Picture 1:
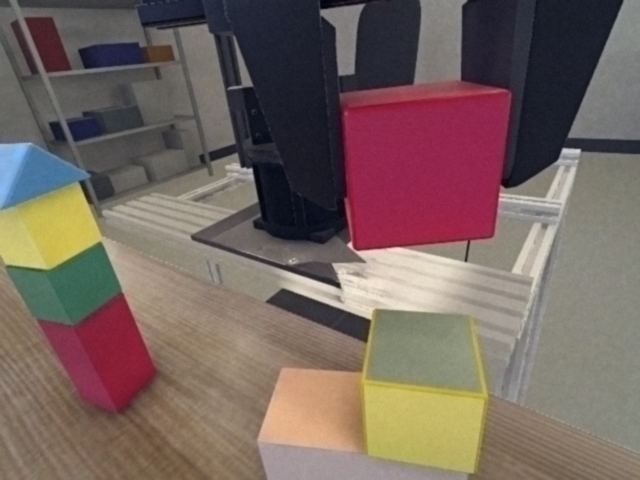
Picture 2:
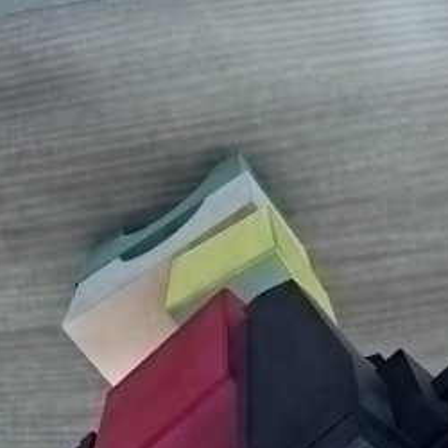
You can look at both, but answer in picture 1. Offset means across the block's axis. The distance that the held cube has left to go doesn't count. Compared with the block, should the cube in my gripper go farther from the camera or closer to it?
It should go closer to the camera.
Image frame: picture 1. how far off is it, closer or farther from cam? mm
farther, 8 mm
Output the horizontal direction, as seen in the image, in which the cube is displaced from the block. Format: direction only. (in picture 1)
left
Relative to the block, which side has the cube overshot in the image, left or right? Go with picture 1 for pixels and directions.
Left
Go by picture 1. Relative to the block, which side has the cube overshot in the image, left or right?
Left
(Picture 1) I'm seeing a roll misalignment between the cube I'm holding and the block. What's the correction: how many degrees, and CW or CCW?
14° CW
